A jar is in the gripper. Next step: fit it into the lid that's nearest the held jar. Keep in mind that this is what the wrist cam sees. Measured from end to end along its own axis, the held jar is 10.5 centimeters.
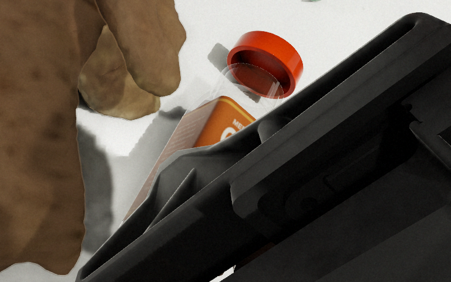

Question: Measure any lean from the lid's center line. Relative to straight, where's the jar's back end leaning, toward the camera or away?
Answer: It's leaning toward the camera.
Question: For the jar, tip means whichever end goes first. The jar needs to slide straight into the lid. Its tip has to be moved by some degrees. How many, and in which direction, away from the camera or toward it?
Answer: 7 degrees, toward the camera.
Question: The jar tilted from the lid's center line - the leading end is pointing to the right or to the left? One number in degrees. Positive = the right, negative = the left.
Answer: -4
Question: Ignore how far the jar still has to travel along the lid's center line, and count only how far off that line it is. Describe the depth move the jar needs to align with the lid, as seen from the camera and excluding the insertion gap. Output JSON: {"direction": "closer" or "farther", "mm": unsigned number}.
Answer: {"direction": "farther", "mm": 4.1}
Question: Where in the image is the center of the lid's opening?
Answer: x=260, y=74
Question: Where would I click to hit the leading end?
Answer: x=251, y=88
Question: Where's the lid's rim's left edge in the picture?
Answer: x=231, y=57
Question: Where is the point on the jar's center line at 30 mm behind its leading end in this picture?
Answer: x=231, y=129
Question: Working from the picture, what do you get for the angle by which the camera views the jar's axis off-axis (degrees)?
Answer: 52 degrees
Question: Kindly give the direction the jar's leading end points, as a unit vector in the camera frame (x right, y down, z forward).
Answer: [0.38, -0.79, 0.49]
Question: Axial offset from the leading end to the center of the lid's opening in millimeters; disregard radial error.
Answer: 13.9 mm
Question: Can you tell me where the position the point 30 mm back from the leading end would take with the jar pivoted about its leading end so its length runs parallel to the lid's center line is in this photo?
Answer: x=226, y=129
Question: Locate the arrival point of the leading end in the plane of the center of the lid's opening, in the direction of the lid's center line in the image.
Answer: x=261, y=70
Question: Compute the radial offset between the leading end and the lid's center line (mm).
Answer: 4.1 mm
